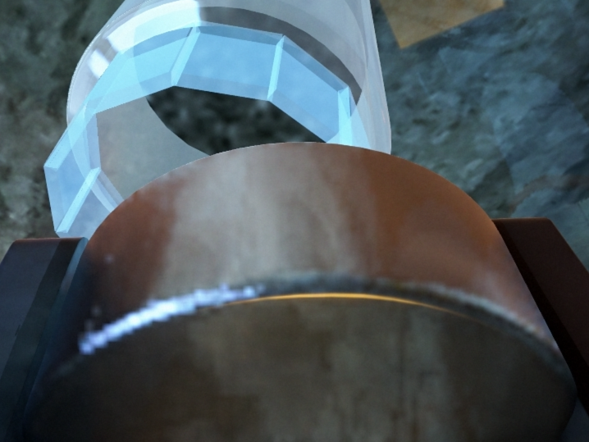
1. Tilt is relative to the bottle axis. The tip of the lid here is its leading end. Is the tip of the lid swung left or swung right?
It's swung left.
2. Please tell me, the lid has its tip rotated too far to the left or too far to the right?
Too far to the left.
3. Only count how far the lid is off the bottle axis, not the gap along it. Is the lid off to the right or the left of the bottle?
It's off to the right.
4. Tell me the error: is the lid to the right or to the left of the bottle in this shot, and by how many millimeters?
To the right, 10 millimeters
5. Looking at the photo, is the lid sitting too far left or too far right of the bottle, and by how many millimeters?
Too far right, 10 mm
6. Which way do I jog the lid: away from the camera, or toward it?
toward
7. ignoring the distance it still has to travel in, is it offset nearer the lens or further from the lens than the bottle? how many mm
further from the lens, 2 mm
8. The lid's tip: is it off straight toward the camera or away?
Away, by 2°.
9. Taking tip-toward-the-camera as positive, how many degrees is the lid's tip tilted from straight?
-2 degrees
